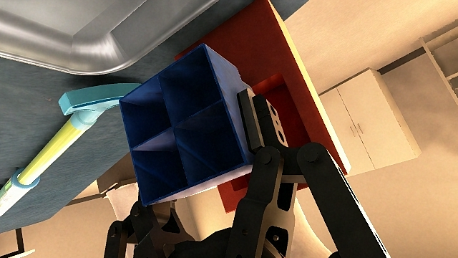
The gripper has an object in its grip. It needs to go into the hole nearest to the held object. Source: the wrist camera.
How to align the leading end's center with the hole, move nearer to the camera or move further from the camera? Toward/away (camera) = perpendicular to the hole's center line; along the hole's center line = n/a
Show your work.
Leading end at (226, 135), hole at (256, 133)
Gap along the axis ≈ 7.6 mm
Pushed straight in, it lands at (231, 136)
Its miss has a component of 24.7 px further from the camera
Scale that way ≈ 1.26 px/mm
Offset = 24.7 / 1.26 = 19.6 mm
Answer: Nearer

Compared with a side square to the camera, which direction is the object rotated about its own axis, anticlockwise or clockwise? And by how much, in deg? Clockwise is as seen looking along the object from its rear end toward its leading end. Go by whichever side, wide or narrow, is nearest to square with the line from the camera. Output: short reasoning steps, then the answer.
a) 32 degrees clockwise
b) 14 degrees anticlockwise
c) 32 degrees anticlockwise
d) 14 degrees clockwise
Across its leading end, its midline runs from (214, 99) to (240, 176)
Square to the camera, that would run from (233, 94) to (219, 177)
So it's rolled about 32° anticlockwise
Answer: c

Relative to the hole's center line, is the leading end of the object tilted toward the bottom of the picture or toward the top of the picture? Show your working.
Leading end at (226, 135)
50 mm back along its center line: (183, 128)
If it were straight, that would be at (182, 133)
The difference has a component of 5.2 px toward the top of the picture
At about 1.85 px/mm, that's 5.2 / 1.85 = 2.8 mm
Its rear end leans asin(2.8 / 50) = 3° that way, so its leading end points toward the bottom of the picture
Answer: Down
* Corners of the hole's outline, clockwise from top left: (206, 111), (280, 71), (319, 161), (234, 191)
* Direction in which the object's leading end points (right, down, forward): [0.45, 0.10, 0.88]
